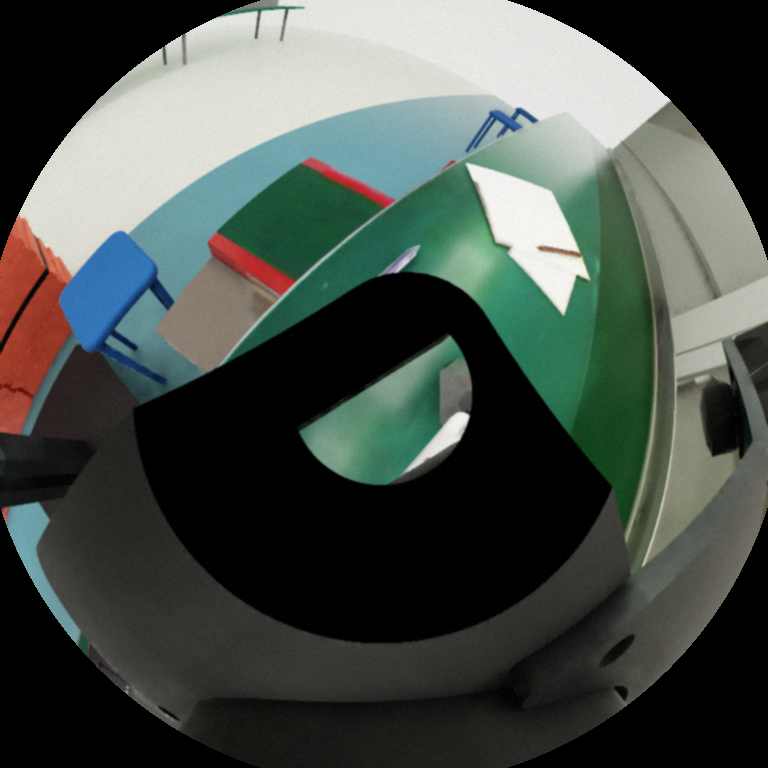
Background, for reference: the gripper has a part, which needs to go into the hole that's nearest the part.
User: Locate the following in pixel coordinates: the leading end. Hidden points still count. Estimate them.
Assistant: [470, 410]
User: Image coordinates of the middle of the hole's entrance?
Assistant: [471, 403]
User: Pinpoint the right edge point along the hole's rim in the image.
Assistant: [485, 407]
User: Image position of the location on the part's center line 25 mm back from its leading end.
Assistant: [459, 426]
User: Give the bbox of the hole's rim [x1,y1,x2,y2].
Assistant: [458, 390, 485, 416]
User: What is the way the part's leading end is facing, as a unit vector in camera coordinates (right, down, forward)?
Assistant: [0.54, -0.33, 0.78]
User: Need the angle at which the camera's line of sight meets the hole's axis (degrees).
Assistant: 28
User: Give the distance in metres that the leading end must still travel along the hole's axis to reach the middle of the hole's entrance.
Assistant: 0.0014 m
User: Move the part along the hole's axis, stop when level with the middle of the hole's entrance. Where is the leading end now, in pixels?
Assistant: [471, 409]
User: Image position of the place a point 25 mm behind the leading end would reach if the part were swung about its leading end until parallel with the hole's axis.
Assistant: [459, 426]
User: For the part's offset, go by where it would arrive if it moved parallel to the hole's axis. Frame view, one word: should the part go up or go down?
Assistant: up
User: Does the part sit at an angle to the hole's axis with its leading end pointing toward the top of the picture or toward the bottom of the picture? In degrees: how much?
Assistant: 0 degrees
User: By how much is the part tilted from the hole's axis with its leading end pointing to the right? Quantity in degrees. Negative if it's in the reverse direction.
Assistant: 0
